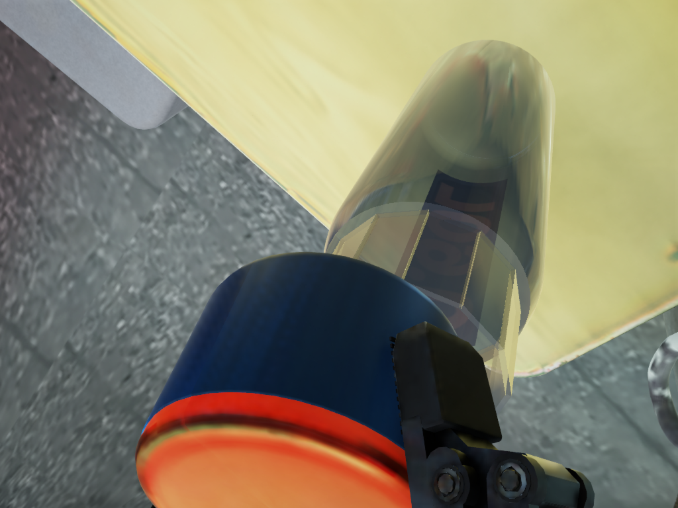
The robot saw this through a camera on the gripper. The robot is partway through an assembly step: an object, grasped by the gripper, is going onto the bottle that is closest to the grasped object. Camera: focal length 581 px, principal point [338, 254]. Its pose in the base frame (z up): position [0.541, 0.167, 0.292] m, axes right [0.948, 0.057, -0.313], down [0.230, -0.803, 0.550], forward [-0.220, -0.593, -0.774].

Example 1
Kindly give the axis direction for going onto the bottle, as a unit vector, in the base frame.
[0.00, 0.00, -1.00]
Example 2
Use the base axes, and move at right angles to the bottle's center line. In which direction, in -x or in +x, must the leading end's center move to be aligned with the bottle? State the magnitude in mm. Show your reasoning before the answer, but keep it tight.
Move right ≈ 15.8 mm, along [0.98, -0.18, 0.00]
Move away from the camera ≈ 4.3 mm, along [-0.18, -0.98, 0.00]
x: 15.8 × 0.98 + 4.3 × -0.18 = 14.7 mm
Answer: +x, 14.7 mm
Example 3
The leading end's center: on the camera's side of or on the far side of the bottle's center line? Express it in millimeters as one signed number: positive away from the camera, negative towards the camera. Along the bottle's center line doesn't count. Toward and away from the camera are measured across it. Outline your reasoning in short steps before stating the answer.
Leading end at [331, 353], bottle at [394, 368]
Gap along the axis ≈ 7.3 mm
Pushed straight on, it lands at [340, 333]
Its miss has a component of 11.8 px towards the camera
Scale that way ≈ 2.76 px/mm
Offset = 11.8 / 2.76 = 4.3 mm
Answer: -4.3
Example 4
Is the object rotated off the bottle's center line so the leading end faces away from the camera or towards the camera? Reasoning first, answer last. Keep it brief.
Leading end at [331, 353]
30 mm back along its center line: [297, 464]
If it were straight, that would be at [283, 455]
The difference has a component of 3.8 px away from the camera
At about 2.76 px/mm, that's 3.8 / 2.76 = 1.4 mm
Its tail end leans asin(1.4 / 30) = 3° that way, so its leading end points towards the camera
Answer: towards
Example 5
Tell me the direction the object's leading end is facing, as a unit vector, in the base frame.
[-0.10, 0.07, -0.99]
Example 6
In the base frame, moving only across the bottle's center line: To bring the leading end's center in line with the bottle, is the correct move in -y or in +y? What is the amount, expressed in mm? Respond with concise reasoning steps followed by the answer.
Move right ≈ 15.8 mm, along [0.98, -0.18, 0.00]
Move away from the camera ≈ 4.3 mm, along [-0.18, -0.98, 0.00]
y: 15.8 × -0.18 + 4.3 × -0.98 = -7.1 mm
Answer: -y, 7.1 mm
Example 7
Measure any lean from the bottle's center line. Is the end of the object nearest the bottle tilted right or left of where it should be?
left
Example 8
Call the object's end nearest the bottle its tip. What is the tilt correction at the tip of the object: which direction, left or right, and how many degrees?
Right, 7°
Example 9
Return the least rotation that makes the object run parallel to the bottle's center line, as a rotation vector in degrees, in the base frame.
[-4, -6, 0]
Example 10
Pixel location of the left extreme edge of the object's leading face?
[207, 313]
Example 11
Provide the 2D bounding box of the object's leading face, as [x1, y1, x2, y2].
[207, 251, 464, 432]
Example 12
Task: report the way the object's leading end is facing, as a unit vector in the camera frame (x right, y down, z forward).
[0.22, -0.62, 0.75]
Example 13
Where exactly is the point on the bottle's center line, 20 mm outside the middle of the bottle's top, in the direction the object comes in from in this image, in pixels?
[373, 431]
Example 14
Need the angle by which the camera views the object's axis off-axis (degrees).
51°
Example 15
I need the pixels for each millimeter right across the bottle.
4.0
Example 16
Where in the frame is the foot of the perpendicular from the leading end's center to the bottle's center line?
[387, 390]
